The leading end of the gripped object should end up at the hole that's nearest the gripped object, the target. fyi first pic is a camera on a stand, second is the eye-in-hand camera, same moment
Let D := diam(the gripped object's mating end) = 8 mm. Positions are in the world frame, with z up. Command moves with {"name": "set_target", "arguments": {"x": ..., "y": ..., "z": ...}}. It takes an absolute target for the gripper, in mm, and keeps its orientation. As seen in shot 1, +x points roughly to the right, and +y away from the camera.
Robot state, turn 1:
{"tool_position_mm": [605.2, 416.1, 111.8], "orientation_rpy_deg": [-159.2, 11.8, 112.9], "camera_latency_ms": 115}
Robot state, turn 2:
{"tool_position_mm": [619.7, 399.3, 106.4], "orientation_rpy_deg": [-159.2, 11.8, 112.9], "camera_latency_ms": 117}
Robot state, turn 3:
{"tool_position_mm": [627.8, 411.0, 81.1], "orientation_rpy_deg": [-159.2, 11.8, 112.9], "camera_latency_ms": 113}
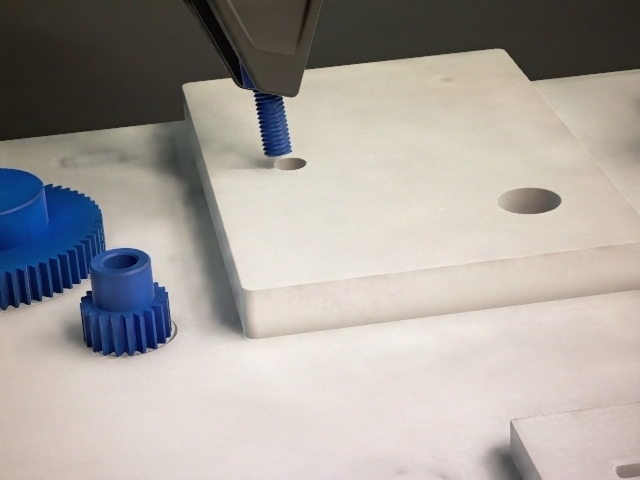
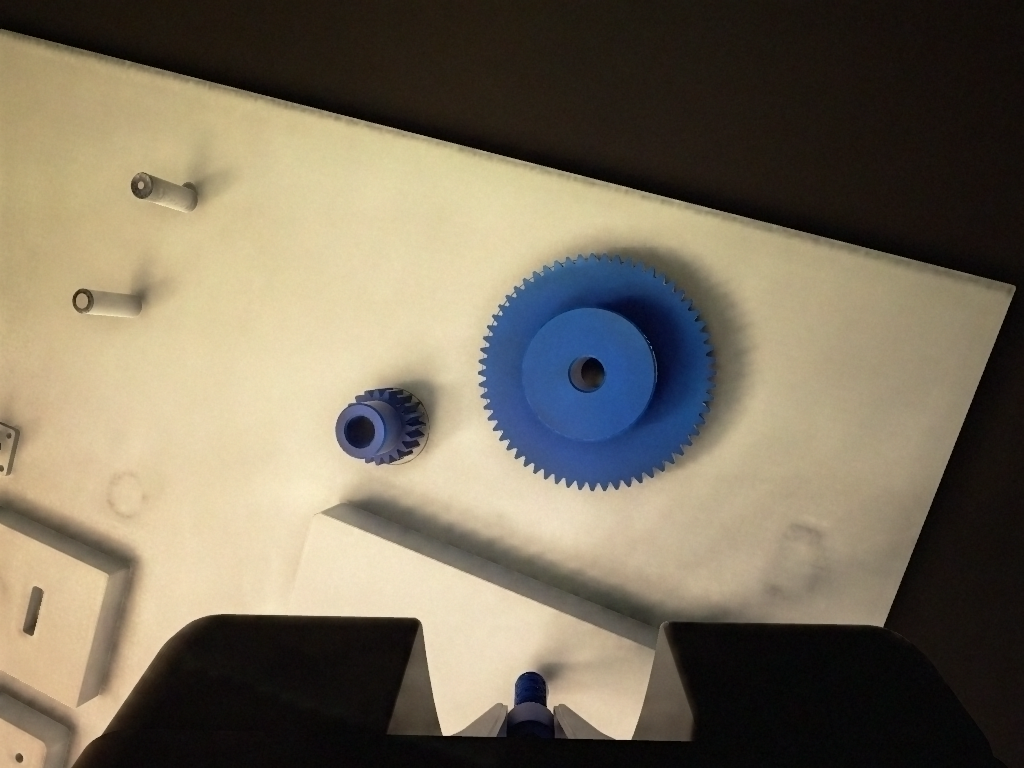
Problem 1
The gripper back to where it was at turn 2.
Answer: {"name": "set_target", "arguments": {"x": 619.7, "y": 399.3, "z": 106.4}}
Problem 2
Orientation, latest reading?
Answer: [-159.2, 11.8, 112.9]
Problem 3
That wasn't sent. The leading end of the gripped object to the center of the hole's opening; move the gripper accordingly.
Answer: {"name": "set_target", "arguments": {"x": 630.9, "y": 412.0, "z": 77.3}}
